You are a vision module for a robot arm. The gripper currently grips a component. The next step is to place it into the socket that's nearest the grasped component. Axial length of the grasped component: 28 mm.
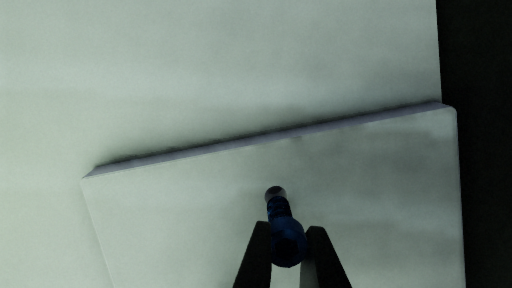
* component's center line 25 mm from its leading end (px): [285, 242]
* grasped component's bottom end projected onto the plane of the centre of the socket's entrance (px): [274, 188]
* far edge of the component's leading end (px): [280, 215]
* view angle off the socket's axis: 22.8°

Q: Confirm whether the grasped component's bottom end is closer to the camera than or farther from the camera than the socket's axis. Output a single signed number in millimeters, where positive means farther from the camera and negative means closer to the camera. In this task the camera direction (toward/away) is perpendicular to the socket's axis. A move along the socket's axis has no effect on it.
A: -3.4

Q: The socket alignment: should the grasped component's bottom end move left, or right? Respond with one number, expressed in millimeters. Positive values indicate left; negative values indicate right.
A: -0.1

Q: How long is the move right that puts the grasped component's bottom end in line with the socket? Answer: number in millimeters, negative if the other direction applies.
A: 0.1
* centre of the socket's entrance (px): [276, 196]
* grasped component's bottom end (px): [277, 205]

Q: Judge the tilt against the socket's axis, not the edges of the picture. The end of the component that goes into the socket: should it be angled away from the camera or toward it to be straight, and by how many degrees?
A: Away from the camera, 1.7°
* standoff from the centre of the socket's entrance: 16.6 mm
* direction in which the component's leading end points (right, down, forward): [-0.03, -0.28, 0.96]
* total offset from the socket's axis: 3.4 mm
